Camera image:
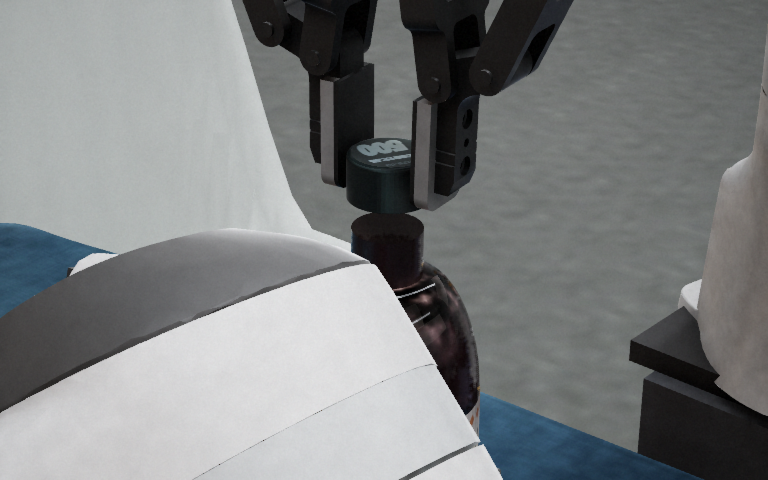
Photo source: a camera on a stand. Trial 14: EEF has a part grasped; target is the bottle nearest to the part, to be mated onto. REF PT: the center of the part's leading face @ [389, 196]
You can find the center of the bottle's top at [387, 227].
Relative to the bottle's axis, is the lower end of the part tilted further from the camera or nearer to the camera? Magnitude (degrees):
nearer, 1 degree
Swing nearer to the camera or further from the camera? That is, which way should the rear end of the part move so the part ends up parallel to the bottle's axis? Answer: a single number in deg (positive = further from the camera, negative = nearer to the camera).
-1
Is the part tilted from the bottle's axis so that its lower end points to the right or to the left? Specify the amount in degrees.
0 degrees
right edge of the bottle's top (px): [424, 227]
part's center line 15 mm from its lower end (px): [389, 154]
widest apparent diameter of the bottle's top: 73 px
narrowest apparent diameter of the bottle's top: 32 px
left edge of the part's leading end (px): [346, 196]
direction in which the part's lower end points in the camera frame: [-0.01, 0.91, 0.42]
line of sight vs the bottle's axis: 64 degrees
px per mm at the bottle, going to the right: 3.0
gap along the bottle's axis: 11 mm
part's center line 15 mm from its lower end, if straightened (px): [389, 154]
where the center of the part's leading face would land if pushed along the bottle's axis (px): [388, 226]
